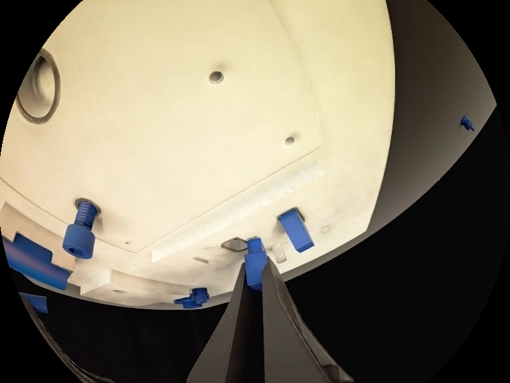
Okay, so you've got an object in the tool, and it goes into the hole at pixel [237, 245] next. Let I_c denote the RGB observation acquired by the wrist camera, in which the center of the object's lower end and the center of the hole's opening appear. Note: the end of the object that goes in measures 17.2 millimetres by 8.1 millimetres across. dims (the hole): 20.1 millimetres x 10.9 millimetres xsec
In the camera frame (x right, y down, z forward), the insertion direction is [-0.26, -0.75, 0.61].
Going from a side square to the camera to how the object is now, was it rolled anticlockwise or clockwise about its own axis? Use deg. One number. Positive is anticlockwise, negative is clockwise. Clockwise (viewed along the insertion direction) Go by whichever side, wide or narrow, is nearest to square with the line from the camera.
+9

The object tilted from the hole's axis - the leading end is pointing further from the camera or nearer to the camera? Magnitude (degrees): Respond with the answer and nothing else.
5 deg further

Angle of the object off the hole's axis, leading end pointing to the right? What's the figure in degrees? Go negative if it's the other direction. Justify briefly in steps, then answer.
Leading end at [256, 245]
20 mm back along its center line: [261, 277]
If it were straight, that would be at [265, 276]
The difference has a component of 4.7 px to the left
At about 1.82 px/mm, that's 4.7 / 1.82 = 2.6 mm
Its tail end leans asin(2.6 / 20) = 7° that way, so its leading end points to the right
=> +7

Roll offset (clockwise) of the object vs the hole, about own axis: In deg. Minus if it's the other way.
+16

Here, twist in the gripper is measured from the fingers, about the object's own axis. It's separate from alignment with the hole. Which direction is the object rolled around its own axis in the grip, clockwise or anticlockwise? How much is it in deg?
16 deg clockwise

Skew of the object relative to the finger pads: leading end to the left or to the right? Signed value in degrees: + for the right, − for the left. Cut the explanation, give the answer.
0
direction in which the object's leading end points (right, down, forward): [-0.13, -0.72, 0.69]
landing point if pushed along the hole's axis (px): [255, 240]
